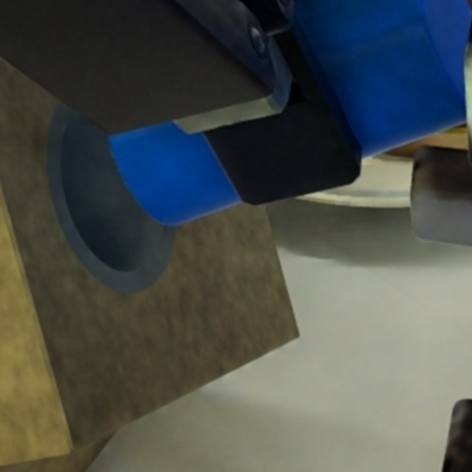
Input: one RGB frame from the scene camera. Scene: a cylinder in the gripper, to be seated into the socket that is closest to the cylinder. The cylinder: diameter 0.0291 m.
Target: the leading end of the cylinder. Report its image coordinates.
(146, 148)
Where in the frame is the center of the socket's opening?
(114, 186)
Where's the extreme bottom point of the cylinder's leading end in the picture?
(174, 226)
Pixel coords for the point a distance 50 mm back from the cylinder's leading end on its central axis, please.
(401, 52)
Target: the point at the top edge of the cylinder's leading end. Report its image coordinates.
(119, 71)
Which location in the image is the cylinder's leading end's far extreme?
(179, 141)
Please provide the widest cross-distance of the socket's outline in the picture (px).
174 px
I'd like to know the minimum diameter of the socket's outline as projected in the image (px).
97 px
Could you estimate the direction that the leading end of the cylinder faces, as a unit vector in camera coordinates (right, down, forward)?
[-0.87, 0.31, 0.39]
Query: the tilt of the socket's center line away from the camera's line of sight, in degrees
56°
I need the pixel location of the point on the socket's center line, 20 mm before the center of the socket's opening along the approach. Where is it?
(206, 162)
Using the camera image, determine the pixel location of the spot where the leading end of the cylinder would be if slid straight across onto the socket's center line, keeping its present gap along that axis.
(161, 174)
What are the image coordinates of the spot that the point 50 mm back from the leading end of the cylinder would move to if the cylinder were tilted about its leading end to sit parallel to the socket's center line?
(395, 83)
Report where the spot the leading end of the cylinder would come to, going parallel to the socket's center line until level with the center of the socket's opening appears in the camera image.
(99, 161)
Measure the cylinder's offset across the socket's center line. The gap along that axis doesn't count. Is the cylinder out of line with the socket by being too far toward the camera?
Yes
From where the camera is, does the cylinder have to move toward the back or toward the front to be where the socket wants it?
back
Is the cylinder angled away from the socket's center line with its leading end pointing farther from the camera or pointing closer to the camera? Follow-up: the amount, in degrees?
closer, 7°
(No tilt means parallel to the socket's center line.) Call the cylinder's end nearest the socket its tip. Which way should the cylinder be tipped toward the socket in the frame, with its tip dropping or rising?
rising
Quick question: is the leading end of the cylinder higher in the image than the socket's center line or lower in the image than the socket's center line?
higher
